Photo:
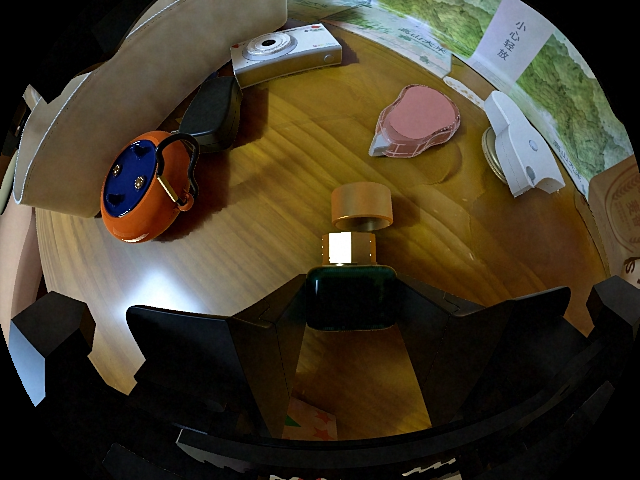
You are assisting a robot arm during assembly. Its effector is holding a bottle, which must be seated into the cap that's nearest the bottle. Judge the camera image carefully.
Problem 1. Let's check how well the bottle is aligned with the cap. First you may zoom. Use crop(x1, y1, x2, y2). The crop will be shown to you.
crop(270, 180, 440, 350)
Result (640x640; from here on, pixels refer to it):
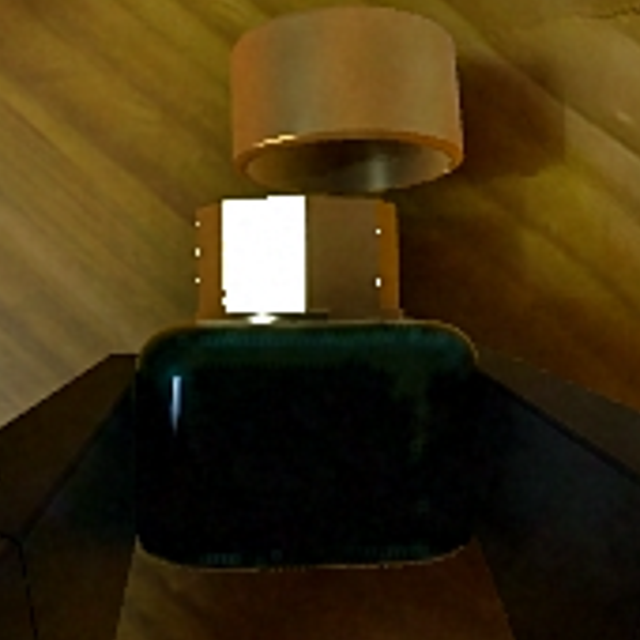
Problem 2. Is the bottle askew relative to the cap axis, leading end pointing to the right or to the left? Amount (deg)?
0 deg
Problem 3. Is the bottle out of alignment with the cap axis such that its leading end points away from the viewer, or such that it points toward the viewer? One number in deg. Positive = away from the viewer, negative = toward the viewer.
-5
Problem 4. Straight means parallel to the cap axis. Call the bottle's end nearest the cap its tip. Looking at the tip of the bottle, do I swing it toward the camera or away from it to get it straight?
Away
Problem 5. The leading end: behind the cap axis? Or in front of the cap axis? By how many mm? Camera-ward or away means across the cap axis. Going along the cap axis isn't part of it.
2.4 mm in front
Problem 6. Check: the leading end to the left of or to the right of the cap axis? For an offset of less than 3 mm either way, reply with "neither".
Left
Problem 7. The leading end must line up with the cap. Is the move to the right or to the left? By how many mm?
6.8 mm right
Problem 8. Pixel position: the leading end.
(297, 204)
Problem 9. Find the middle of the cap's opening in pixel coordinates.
(348, 168)
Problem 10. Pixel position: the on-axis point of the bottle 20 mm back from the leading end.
(298, 362)
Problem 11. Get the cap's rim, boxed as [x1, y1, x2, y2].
[245, 139, 449, 191]
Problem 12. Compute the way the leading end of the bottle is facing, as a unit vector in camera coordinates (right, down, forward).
[0.00, -0.99, 0.10]
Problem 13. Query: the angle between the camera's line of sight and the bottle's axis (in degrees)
83
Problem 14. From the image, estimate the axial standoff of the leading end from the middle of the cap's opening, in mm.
5.2
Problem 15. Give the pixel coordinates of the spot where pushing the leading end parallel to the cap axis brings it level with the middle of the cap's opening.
(296, 165)
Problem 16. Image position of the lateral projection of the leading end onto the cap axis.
(349, 206)
